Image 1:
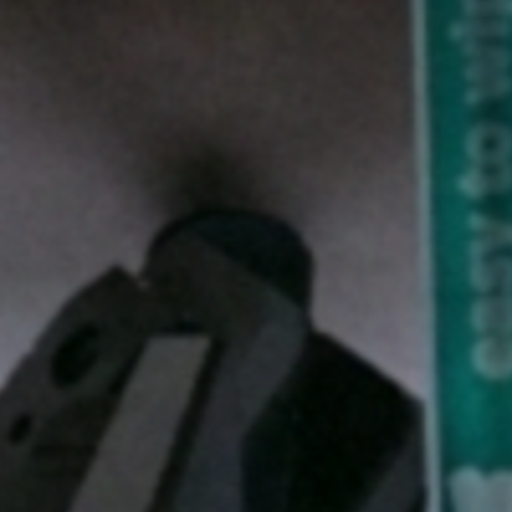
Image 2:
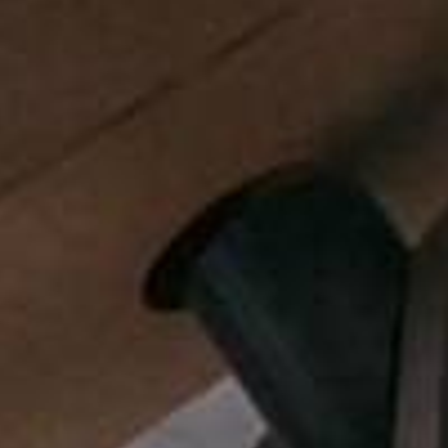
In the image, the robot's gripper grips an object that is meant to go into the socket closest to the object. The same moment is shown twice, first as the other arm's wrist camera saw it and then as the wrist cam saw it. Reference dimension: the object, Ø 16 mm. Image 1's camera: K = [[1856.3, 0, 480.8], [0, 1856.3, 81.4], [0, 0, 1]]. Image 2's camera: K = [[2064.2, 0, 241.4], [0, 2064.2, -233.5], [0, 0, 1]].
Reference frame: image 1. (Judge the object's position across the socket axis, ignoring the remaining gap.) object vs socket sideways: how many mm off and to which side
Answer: 1.3 mm, right
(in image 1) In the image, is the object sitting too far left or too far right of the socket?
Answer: Right
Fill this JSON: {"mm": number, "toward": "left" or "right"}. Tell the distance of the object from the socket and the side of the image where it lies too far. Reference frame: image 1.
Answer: {"mm": 1.3, "toward": "right"}
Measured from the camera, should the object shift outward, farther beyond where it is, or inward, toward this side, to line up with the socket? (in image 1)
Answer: Outward
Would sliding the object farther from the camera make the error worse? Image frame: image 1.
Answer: No
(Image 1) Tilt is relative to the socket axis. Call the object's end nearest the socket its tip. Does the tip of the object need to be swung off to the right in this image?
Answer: No.
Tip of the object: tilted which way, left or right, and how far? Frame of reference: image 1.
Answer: 6° to the right
